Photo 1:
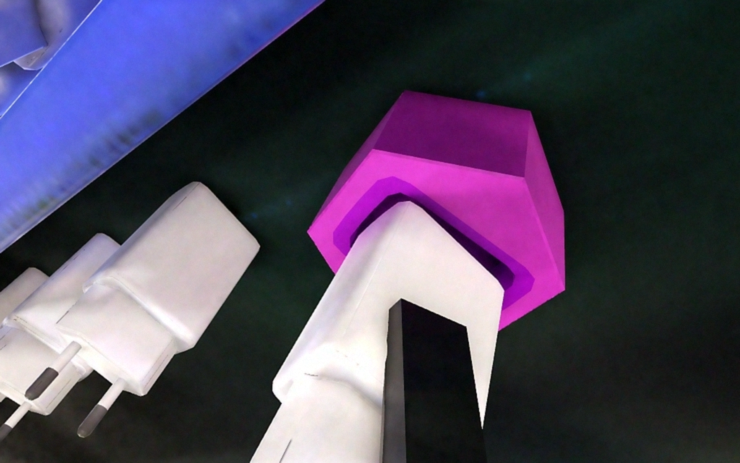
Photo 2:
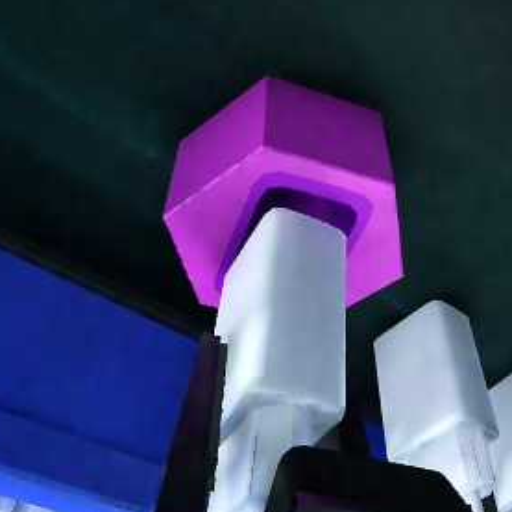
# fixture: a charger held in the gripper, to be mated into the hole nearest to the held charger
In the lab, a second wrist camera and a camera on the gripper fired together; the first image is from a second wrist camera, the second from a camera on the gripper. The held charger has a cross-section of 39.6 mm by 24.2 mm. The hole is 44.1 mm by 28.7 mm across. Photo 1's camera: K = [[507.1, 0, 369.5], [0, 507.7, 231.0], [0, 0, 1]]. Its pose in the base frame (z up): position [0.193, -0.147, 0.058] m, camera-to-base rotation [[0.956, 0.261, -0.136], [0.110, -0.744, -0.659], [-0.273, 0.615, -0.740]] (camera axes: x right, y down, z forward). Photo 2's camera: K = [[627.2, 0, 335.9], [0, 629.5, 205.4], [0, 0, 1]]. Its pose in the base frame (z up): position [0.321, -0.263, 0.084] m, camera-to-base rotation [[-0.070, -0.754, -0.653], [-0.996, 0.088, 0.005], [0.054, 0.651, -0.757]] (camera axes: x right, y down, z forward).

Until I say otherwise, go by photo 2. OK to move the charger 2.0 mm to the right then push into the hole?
Not yet. Swing the charger's tail end 4 degrees to the right and 3 degrees nearer to the camera, pivoting on its leading end. Twist it 6 degrees anticlockwise, as seen from its tail end. Then make that move, and push it straight in.
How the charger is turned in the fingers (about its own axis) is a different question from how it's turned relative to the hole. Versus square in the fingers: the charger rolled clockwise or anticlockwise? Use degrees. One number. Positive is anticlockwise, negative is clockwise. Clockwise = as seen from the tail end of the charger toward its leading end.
-8
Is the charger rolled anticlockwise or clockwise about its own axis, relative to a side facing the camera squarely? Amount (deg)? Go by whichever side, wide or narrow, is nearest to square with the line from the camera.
21 degrees clockwise
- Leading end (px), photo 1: [429, 264]
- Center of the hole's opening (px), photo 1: [429, 260]
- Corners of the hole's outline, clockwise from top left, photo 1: [395, 185], [524, 278], [458, 323], [341, 244]
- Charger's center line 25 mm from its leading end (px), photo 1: [407, 326]
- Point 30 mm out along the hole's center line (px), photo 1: [406, 342]
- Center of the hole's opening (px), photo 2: [289, 249]
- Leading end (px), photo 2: [282, 258]
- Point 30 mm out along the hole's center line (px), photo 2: [289, 331]
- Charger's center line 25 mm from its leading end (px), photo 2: [275, 329]
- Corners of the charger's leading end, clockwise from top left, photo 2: [273, 199], [352, 230], [291, 307], [219, 282]
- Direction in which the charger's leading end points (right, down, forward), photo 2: [0.02, -0.69, 0.72]
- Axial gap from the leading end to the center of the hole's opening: 3.6 mm
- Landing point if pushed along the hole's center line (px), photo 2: [283, 249]
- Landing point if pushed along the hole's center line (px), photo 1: [432, 256]
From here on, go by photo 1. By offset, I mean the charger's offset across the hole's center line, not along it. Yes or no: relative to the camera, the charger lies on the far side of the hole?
No
